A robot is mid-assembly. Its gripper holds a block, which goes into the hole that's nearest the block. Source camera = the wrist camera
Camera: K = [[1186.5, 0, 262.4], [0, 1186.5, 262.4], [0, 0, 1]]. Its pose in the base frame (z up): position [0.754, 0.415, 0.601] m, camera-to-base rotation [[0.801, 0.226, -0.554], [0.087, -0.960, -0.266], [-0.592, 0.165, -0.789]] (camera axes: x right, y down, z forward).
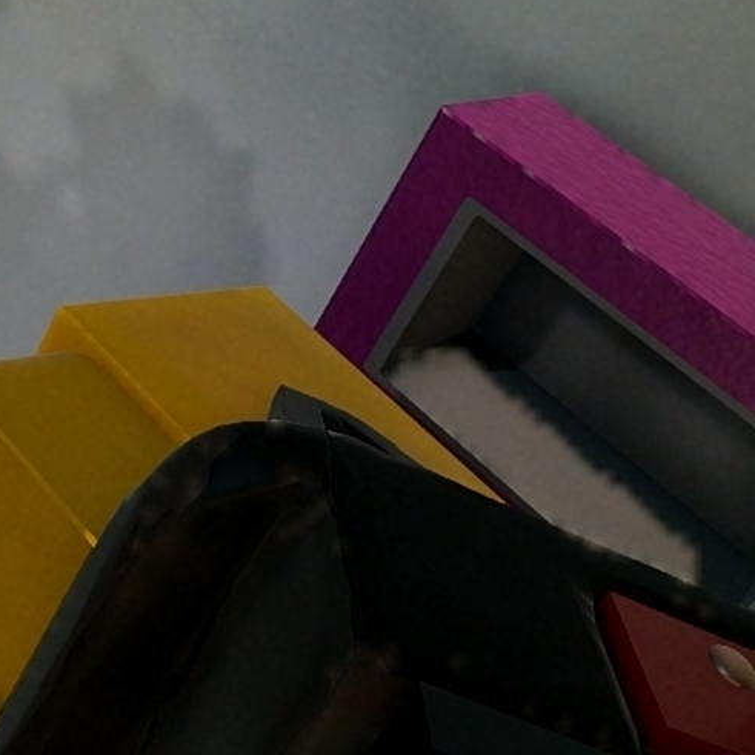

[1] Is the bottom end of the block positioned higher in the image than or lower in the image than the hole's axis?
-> lower
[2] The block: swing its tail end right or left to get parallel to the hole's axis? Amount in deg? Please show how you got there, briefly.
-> Leading end at [368, 522]
10 mm back along its center line: [325, 539]
If it were straight, that would be at [325, 549]
The difference has a component of 0.5 px left
At about 7.16 px/mm, that's 0.5 / 7.16 = 0.1 mm
Its tail end leans asin(0.1 / 10) = 1° that way, so its leading end points right
Answer: right, 1 deg
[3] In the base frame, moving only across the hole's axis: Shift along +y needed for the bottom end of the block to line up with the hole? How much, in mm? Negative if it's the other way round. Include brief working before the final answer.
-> Move right ≈ 13.2 mm, along [0.99, 0.11, 0.00]
Move down in the image ≈ -3.8 mm, along [0.11, -0.99, 0.00]
y: 13.2 × 0.11 + -3.8 × -0.99 = 5.2 mm
Answer: 5.2
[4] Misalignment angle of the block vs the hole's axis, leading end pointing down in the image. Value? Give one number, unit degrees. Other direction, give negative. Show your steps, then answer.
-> Leading end at [368, 522]
10 mm back along its center line: [325, 539]
If it were straight, that would be at [325, 549]
The difference has a component of 9.2 px up in the image
At about 7.6 px/mm, that's 9.2 / 7.6 = 1.2 mm
Its tail end leans asin(1.2 / 10) = 7° that way, so its leading end points down in the image
Answer: 7
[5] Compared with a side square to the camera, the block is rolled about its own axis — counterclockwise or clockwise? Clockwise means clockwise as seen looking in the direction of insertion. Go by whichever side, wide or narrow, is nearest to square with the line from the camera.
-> counterclockwise
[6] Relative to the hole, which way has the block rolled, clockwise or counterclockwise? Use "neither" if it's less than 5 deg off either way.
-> neither
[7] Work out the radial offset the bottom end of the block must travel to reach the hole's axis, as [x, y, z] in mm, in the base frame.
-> [12.7, 5.3, 0.0]
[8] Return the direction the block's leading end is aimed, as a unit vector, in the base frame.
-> [0.02, -0.12, -0.99]
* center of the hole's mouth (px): [586, 428]
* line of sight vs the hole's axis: 28 deg
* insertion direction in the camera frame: [0.59, -0.16, 0.79]
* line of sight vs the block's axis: 35 deg
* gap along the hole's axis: 40.3 mm
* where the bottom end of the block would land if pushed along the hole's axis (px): [503, 435]
